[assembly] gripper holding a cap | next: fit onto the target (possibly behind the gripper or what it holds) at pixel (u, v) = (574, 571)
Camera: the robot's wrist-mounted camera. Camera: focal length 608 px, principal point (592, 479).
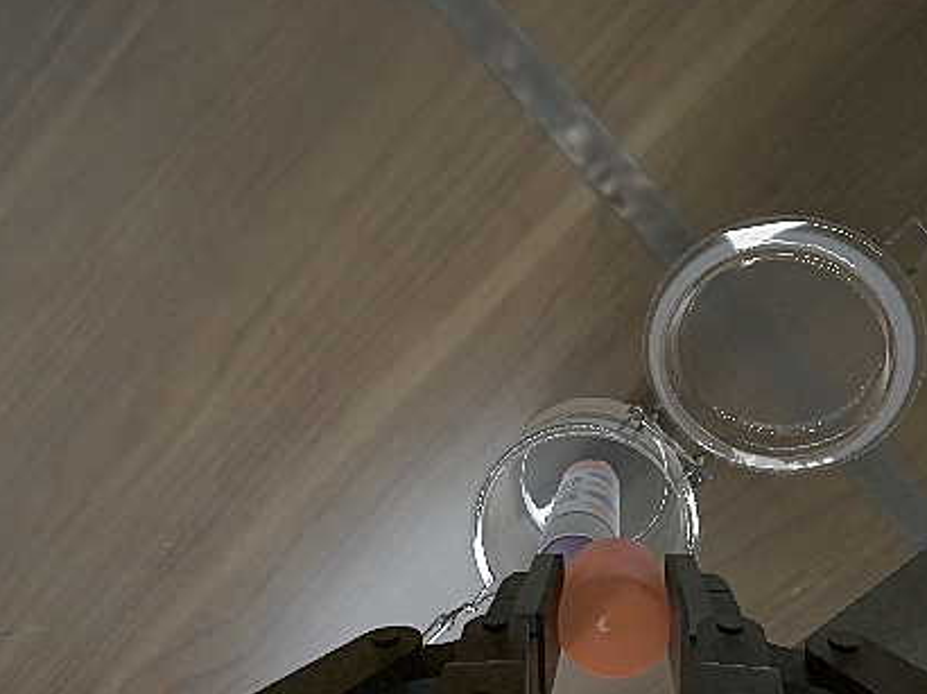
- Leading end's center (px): (614, 584)
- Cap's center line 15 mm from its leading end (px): (614, 610)
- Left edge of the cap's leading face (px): (564, 579)
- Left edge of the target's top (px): (532, 566)
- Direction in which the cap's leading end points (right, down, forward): [0.05, -0.25, 0.97]
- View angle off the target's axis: 23°
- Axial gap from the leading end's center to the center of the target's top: 19 mm
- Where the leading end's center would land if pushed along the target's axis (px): (615, 558)
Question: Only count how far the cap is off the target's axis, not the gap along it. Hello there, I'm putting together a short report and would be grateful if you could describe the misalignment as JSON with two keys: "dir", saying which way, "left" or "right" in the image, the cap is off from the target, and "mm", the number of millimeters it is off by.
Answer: {"dir": "right", "mm": 12}
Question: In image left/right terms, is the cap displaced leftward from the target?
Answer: No
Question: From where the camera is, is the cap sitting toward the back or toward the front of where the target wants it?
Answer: front
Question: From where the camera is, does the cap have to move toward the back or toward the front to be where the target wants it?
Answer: back
